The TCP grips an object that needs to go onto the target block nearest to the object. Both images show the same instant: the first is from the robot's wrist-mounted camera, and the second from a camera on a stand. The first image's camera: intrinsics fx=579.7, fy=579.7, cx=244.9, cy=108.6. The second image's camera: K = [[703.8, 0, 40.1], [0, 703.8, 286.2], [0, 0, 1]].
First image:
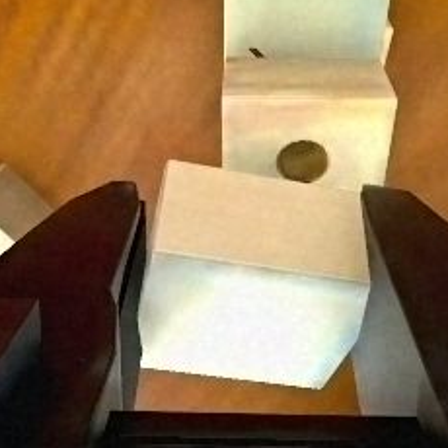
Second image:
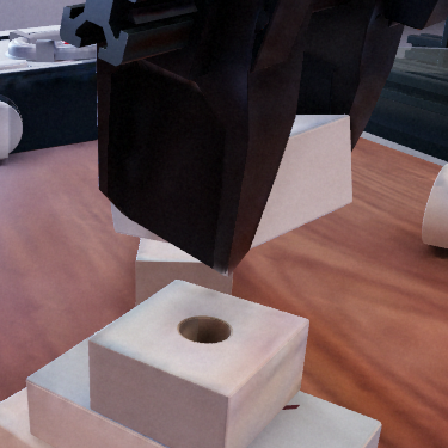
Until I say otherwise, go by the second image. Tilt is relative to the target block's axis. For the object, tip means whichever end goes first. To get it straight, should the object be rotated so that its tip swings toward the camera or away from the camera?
Away from the camera
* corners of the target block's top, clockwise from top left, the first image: [220, 96], [399, 97], [378, 226], [222, 225]
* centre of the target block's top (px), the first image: [304, 166]
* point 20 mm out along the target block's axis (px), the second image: [205, 227]
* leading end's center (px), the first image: [250, 238]
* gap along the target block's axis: 18.2 mm
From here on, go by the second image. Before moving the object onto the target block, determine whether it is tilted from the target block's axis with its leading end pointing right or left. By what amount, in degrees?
9° right
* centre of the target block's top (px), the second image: [199, 328]
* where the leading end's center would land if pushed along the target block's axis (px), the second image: [223, 306]
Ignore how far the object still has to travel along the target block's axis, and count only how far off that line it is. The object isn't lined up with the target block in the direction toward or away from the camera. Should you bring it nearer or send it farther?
Nearer
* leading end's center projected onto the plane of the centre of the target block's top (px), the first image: [250, 168]
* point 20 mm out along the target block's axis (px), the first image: [315, 243]
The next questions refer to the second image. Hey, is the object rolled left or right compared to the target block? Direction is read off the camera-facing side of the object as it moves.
left
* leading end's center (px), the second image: [229, 218]
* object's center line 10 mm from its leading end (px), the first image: [249, 295]
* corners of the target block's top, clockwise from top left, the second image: [85, 338], [176, 277], [311, 318], [230, 397]
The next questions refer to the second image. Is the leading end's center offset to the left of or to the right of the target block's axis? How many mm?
4.0 mm right
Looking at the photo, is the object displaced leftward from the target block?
No
